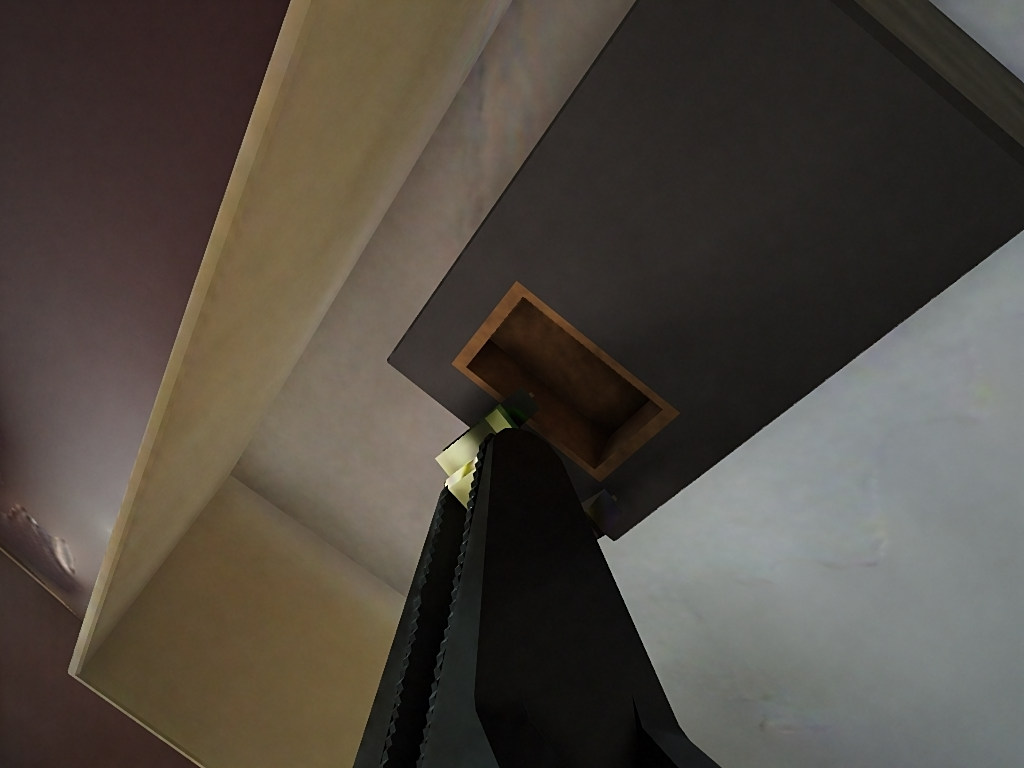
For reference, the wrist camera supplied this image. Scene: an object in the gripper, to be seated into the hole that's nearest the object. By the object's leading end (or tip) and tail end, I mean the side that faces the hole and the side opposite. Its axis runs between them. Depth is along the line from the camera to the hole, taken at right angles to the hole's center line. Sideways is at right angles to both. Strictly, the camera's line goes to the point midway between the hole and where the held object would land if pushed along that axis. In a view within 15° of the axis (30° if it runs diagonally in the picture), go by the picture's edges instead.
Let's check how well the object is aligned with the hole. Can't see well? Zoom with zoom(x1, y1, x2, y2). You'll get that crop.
zoom(260, 190, 790, 720)
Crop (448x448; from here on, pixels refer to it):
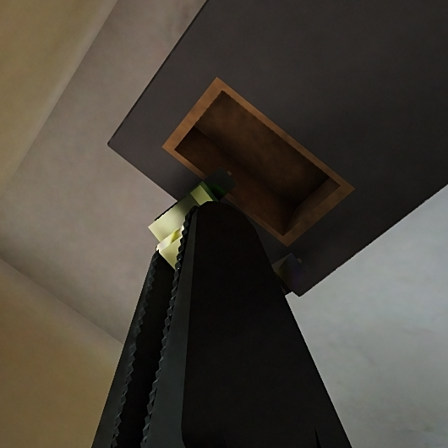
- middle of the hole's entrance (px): (254, 166)
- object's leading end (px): (244, 230)
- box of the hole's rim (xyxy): [174, 89, 340, 236]
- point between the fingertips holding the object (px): (201, 208)
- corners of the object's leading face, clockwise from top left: (190, 201), (229, 170), (302, 261), (258, 286)
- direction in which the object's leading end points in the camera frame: [0.51, -0.39, 0.77]
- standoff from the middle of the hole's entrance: 1.6 mm
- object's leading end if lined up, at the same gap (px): (250, 174)
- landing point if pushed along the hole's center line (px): (248, 222)
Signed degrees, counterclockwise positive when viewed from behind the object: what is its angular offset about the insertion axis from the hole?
-7
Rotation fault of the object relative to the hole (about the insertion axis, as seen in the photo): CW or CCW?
CW
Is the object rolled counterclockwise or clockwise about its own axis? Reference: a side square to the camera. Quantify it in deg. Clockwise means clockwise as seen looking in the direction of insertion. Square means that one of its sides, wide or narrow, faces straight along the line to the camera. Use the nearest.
clockwise, 8°
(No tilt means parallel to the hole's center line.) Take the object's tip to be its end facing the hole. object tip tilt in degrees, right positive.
11
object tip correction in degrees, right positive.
-11
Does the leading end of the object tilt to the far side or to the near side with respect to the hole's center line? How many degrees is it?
far side, 3°
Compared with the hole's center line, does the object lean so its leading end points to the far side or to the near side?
far side
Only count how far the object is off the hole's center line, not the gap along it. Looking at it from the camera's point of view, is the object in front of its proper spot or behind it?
behind
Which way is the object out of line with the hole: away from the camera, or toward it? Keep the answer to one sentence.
It is out of line away from the camera.
